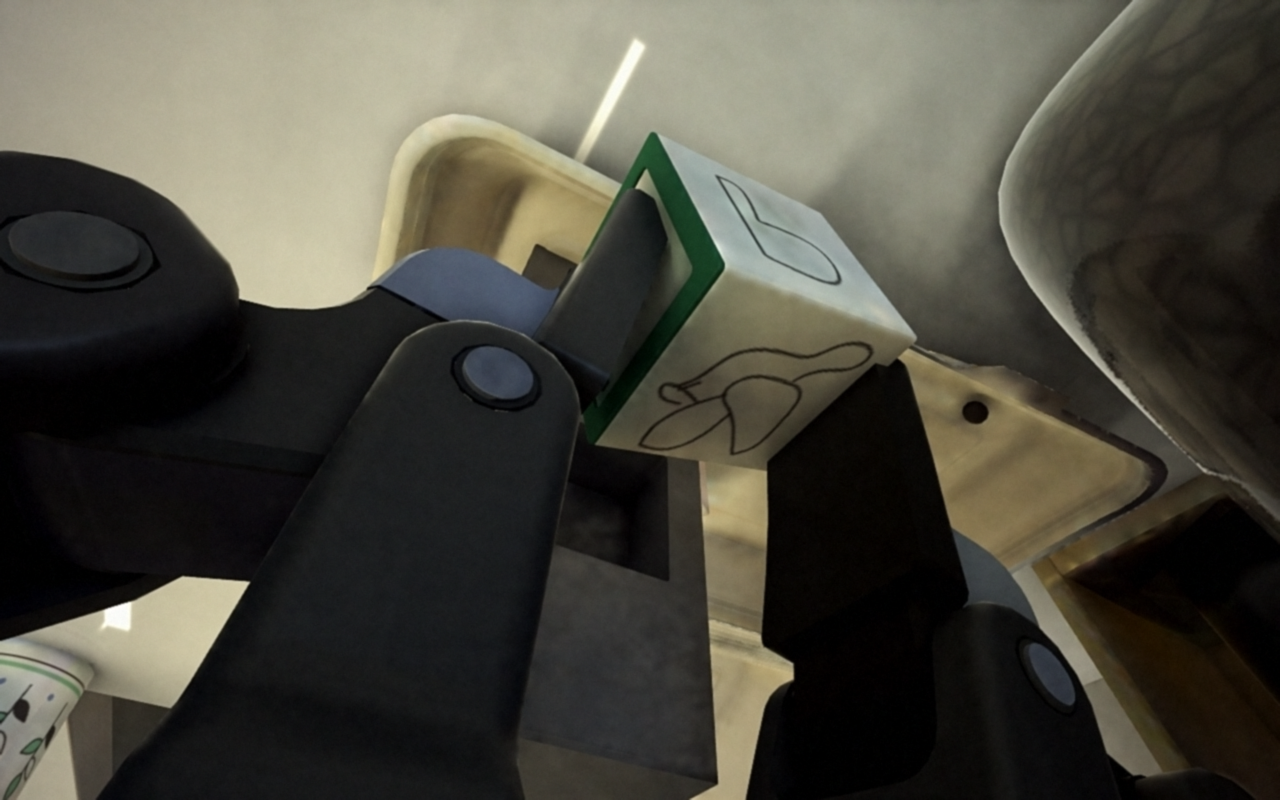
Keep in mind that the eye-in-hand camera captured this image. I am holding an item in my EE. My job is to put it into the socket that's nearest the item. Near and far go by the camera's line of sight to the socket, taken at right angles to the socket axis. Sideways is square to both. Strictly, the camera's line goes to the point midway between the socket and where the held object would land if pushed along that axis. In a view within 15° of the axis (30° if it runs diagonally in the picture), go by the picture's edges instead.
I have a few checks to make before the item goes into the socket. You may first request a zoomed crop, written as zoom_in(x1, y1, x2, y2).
zoom_in(360, 180, 940, 760)
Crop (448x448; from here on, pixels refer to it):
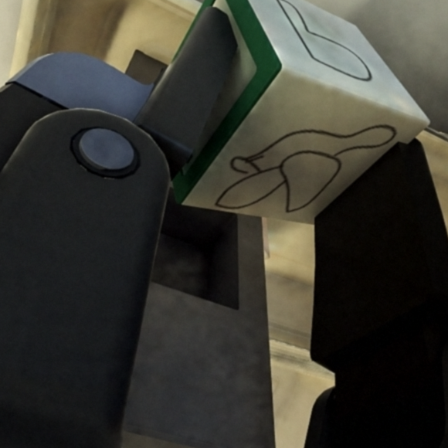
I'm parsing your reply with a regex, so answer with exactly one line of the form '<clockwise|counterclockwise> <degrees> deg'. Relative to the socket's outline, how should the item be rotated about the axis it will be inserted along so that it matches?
clockwise 18 deg
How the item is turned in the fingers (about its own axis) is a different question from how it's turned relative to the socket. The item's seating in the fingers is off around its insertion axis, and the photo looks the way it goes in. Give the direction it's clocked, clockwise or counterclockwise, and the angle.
counterclockwise, 26°
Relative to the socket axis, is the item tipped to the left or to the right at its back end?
right
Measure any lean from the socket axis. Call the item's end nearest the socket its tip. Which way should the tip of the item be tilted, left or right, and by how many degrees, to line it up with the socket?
Right, 2 degrees
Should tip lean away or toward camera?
toward
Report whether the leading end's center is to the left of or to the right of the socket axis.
right
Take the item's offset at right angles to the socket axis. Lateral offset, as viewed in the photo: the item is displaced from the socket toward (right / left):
Right
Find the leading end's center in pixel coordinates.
[234, 159]
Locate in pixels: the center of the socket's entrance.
[178, 234]
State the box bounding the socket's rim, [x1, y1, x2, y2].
[95, 169, 238, 310]
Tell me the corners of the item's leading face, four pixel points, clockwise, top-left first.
[154, 93], [274, 127], [316, 227], [174, 205]
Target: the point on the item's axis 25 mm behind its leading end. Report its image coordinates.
[308, 61]
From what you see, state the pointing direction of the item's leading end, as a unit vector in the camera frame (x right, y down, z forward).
[-0.48, 0.64, 0.60]
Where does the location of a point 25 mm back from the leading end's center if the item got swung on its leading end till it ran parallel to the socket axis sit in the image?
[304, 56]
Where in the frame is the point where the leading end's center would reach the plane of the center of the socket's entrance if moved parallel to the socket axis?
[181, 235]
